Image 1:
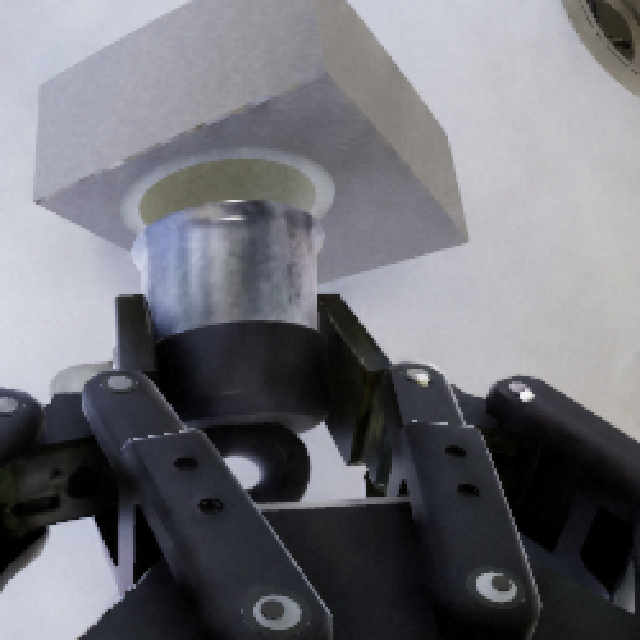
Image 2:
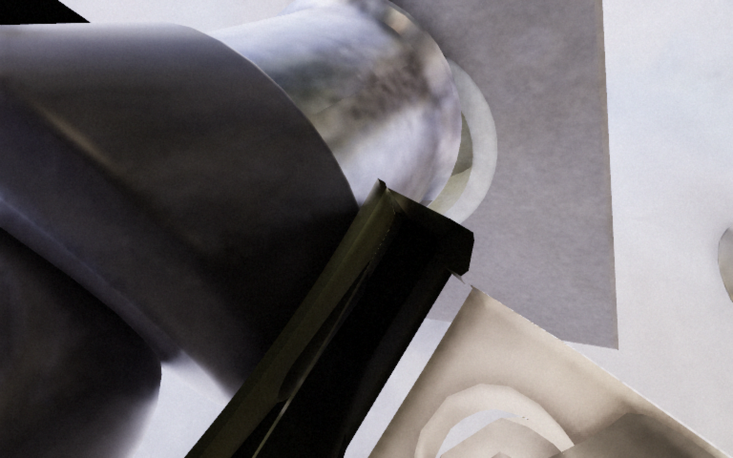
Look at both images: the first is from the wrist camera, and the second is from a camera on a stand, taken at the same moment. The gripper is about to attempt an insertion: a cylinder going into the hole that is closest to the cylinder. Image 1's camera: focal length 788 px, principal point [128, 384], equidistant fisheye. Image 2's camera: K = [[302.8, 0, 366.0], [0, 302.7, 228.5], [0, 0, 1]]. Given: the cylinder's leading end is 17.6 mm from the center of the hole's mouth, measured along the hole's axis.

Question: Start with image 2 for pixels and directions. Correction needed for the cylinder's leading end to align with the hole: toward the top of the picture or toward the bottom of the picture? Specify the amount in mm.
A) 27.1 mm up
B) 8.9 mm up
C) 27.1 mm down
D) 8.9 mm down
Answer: D
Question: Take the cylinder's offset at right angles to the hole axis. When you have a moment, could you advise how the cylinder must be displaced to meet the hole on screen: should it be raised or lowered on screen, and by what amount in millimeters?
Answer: Lowered, 8.9 mm
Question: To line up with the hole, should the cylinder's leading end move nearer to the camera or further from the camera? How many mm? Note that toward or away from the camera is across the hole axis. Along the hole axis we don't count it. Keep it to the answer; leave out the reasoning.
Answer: further, 9.3 mm
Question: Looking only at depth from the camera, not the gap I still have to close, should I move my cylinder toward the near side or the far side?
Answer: Toward the far side.
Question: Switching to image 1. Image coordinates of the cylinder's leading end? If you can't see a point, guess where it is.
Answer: [227, 246]
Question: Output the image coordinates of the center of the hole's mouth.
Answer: [227, 205]
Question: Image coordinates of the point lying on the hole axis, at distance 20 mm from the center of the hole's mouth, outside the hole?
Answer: [232, 279]
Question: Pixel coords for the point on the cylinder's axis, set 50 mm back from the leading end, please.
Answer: [240, 471]
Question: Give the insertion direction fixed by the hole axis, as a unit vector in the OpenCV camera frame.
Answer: [-0.01, -0.96, 0.29]
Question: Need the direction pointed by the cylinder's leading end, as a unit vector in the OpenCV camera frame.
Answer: [-0.01, -0.96, 0.29]
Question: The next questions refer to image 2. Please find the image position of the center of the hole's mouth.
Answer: [381, 157]
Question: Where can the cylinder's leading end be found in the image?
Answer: [341, 132]
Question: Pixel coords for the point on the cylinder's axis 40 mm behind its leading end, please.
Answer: [104, 283]
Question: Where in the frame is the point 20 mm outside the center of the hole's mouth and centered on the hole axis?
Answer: [335, 196]
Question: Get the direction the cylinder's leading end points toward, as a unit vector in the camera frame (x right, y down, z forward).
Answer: [0.50, -0.56, 0.66]
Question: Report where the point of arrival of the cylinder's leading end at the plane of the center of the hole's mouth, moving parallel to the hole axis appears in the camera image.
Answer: [386, 104]
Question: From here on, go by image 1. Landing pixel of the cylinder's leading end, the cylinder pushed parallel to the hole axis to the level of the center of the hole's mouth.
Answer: [223, 178]
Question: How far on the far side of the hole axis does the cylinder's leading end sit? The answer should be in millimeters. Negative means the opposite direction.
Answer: -12.8
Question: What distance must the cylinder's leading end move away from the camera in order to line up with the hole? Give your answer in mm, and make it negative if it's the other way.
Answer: 12.8
